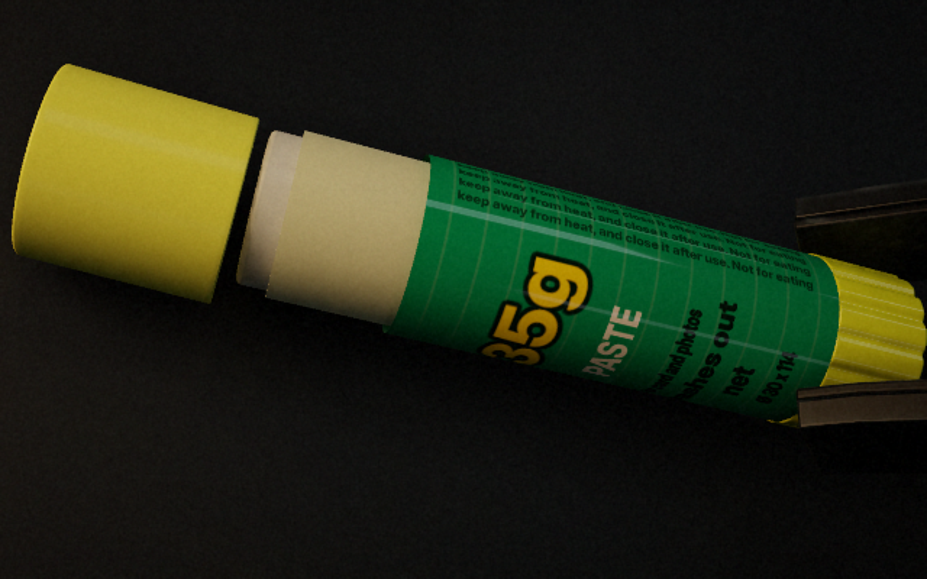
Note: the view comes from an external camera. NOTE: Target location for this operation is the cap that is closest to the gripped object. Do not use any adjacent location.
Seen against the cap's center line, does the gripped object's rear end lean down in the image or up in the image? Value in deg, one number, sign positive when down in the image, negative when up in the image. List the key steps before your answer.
Leading end at (253,206)
50 mm back along its center line: (552,279)
If it were straight, that would be at (546,286)
The difference has a component of 8.1 px up in the image
At about 5.98 px/mm, that's 8.1 / 5.98 = 1.4 mm
Its rear end leans asin(1.4 / 50) = 2° that way, so its leading end points down in the image
=> -2

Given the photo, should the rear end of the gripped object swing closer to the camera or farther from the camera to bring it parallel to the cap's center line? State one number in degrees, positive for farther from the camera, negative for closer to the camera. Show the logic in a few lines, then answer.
Leading end at (253,206)
50 mm back along its center line: (552,279)
If it were straight, that would be at (546,286)
The difference has a component of 4.4 px closer to the camera
At about 1.86 px/mm, that's 4.4 / 1.86 = 2.4 mm
Its rear end leans asin(2.4 / 50) = 3° that way, so its leading end points farther from the camera
=> 3

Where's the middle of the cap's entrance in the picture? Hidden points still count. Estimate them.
(235,211)

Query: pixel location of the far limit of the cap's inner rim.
(234,210)

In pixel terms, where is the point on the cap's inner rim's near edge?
(235,212)

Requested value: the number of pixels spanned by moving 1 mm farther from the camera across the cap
0.0

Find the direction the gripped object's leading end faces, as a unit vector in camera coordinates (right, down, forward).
[-0.96, -0.23, -0.19]

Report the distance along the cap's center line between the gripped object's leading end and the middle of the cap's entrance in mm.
2.5 mm

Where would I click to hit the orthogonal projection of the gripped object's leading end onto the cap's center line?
(250,215)

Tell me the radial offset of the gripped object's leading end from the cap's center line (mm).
1.9
